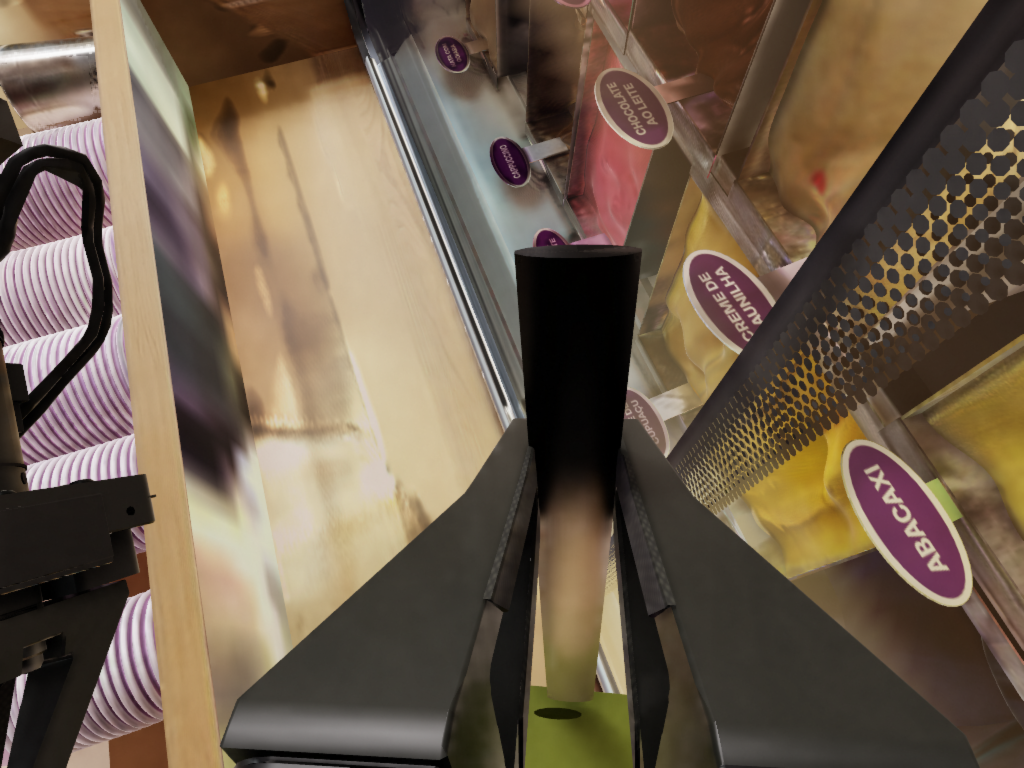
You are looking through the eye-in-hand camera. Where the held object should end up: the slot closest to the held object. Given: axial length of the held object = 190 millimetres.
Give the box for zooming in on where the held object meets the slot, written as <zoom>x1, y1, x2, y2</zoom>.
<zoom>500, 590, 630, 720</zoom>
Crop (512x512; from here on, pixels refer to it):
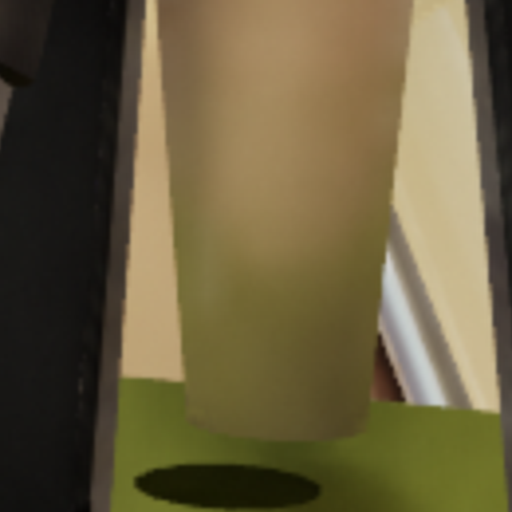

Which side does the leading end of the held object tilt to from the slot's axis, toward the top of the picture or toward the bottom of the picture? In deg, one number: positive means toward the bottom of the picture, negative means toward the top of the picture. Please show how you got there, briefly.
Leading end at (276, 422)
50 mm back along its center line: (279, 222)
If it were straight, that would be at (275, 296)
The difference has a component of 74.8 px toward the top of the picture
At about 14.28 px/mm, that's 74.8 / 14.28 = 5.2 mm
Its rear end leans asin(5.2 / 50) = 6° that way, so its leading end points toward the bottom of the picture
Final answer: +6

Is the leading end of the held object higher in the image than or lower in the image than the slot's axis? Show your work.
Leading end at (276, 422), slot at (227, 486)
Gap along the axis ≈ 6.8 mm
Pushed straight in, it lands at (276, 436)
Its miss has a component of 49.7 px toward the top of the picture
Scale that way ≈ 12.08 px/mm
Offset = 49.7 / 12.08 = 4.1 mm
Final answer: higher

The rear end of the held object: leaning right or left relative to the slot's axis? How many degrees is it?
right, 1°
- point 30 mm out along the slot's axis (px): (221, 426)
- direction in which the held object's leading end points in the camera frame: [0.07, 0.68, 0.73]
